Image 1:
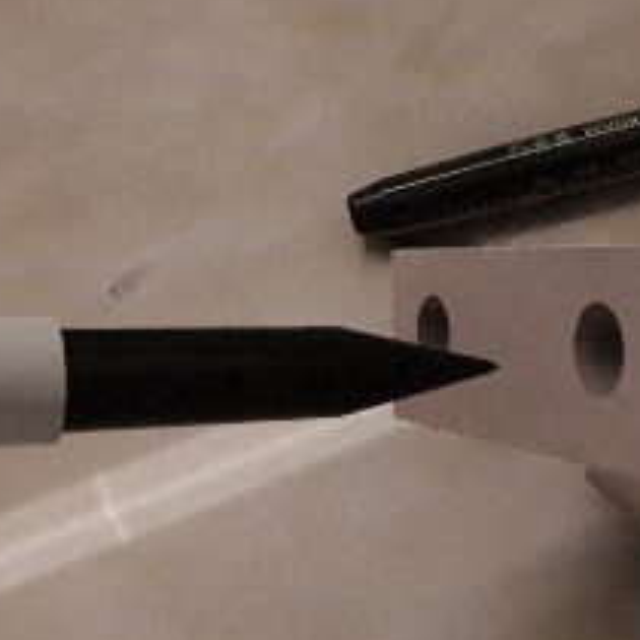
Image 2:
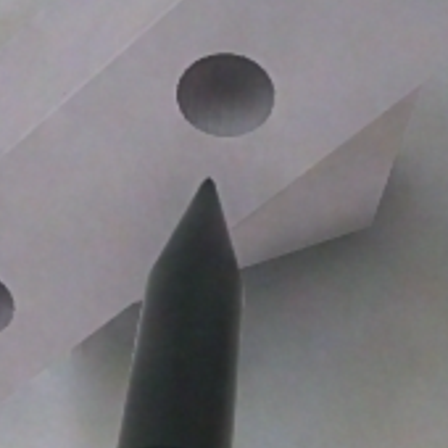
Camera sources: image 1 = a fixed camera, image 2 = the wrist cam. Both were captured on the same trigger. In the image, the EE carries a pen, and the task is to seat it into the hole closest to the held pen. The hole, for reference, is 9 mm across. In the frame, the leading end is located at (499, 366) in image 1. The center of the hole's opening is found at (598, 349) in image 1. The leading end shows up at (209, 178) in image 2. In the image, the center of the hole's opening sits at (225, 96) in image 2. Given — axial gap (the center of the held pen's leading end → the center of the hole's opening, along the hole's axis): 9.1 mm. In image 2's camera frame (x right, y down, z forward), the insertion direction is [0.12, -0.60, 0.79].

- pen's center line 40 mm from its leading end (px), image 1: (53, 381)
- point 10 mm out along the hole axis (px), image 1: (503, 354)
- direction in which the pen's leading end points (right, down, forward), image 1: [0.89, -0.01, 0.46]
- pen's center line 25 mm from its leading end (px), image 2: (185, 363)
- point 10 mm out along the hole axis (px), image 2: (219, 157)
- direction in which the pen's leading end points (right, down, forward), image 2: [0.13, -0.59, 0.80]
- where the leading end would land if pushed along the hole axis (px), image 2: (215, 121)
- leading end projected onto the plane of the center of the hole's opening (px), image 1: (583, 362)
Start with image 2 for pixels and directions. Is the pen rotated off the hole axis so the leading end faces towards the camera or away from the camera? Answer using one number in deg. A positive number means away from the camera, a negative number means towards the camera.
0.5
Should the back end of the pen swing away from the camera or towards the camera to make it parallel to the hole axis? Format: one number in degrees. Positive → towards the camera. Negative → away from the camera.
-0.5
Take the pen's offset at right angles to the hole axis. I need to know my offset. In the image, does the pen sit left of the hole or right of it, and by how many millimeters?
Left of it, 1 mm
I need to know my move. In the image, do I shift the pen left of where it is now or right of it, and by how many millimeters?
Right of it, 1 mm
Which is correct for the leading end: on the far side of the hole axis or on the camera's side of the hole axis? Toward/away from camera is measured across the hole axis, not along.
far side
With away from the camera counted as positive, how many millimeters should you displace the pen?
-3 mm
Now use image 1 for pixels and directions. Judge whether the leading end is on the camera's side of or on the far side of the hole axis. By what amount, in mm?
far side, 3 mm
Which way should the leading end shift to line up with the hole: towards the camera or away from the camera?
towards
